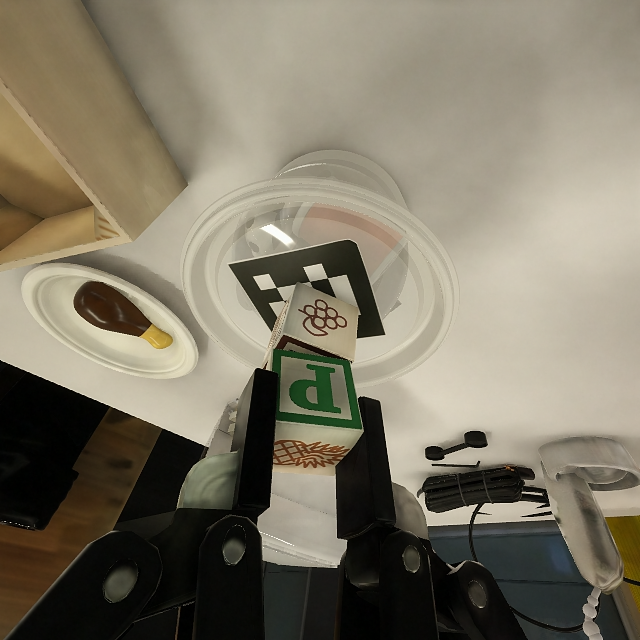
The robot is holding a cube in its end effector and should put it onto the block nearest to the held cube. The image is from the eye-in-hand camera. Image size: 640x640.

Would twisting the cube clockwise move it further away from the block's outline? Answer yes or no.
No
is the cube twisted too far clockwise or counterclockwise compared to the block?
counterclockwise
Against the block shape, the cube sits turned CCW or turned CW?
CCW
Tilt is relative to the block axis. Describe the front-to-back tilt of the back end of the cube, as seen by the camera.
Leaning toward the camera
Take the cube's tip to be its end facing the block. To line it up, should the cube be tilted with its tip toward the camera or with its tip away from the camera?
Tilt it 10° with its tip toward the camera.
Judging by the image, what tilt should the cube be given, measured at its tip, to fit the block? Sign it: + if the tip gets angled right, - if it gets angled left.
11°
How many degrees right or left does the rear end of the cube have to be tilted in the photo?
11° left.
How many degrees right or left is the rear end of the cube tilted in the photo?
11° right.
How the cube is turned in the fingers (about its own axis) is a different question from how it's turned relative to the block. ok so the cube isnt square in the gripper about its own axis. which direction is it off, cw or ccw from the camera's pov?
ccw
